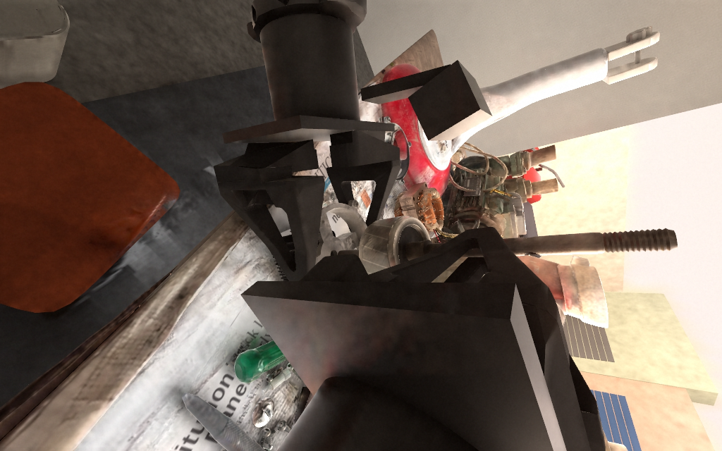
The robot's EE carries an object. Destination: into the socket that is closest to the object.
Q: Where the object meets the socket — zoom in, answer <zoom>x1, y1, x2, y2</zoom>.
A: <zoom>290, 210, 390, 310</zoom>
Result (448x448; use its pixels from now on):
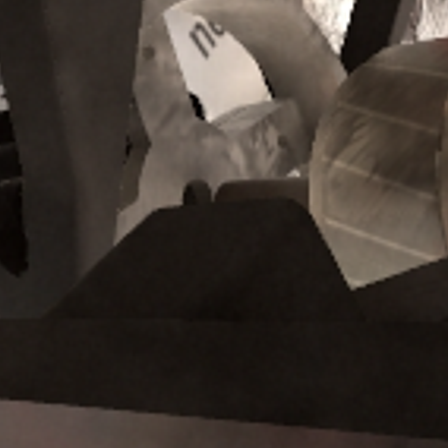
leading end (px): (230, 202)
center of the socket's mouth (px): (198, 201)
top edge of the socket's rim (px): (196, 178)
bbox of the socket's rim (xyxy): [182, 178, 213, 225]
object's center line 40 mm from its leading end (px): (403, 194)
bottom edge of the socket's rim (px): (199, 225)
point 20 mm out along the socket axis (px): (288, 196)
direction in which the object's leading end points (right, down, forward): [-0.71, 0.11, 0.69]
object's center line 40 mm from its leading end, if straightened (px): (426, 190)
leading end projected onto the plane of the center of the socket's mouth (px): (211, 203)
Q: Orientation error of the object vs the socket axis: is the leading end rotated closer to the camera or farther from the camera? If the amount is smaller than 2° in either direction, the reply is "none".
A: farther
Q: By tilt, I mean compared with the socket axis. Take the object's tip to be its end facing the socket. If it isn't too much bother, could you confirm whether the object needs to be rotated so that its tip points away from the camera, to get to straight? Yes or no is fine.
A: No
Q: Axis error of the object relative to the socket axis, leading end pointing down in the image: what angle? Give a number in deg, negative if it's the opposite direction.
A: 0
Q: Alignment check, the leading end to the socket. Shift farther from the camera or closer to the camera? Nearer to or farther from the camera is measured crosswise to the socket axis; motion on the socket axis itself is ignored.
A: closer
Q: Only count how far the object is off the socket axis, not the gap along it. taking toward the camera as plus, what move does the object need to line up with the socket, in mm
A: +4 mm
